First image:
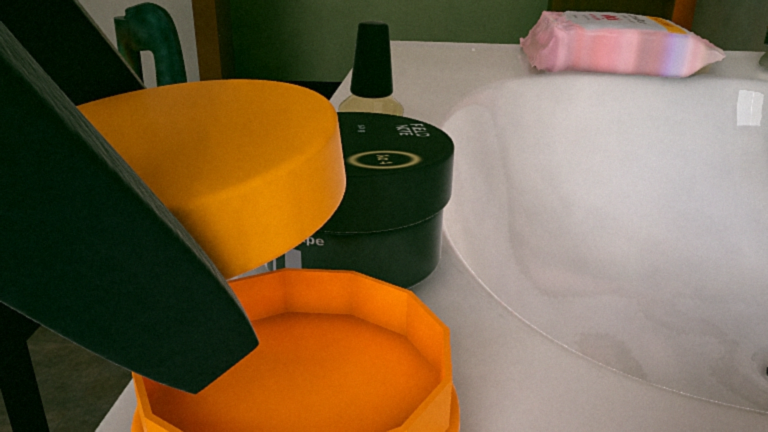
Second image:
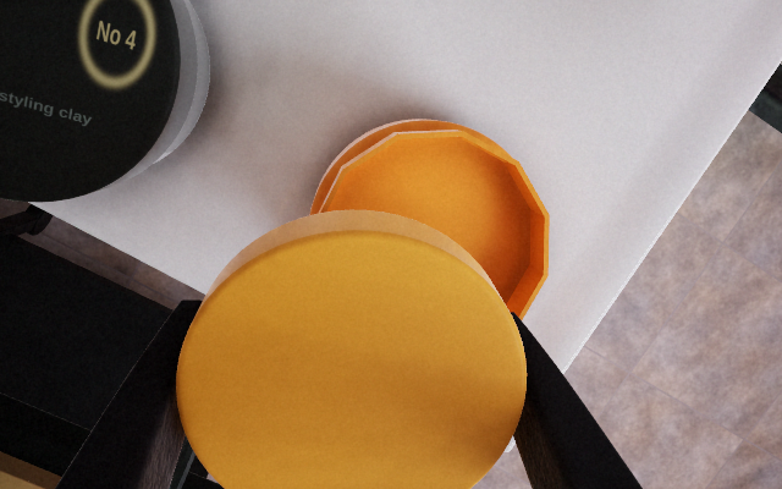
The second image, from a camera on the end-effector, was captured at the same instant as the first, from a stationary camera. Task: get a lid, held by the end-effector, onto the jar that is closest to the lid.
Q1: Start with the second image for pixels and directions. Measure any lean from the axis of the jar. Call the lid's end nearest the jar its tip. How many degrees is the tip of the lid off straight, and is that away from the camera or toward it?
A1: 7°, toward the camera
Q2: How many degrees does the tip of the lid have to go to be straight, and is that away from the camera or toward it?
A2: 7°, away from the camera
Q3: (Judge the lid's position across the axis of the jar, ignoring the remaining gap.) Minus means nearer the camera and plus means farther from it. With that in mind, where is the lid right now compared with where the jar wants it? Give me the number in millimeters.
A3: +12.8 mm
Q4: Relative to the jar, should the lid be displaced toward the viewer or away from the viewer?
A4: Toward the viewer
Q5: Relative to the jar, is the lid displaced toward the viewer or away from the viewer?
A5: Away from the viewer
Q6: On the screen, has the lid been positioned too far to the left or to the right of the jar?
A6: It has been positioned too far to the left.
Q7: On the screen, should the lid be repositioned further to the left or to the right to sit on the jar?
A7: It should be repositioned further to the right.
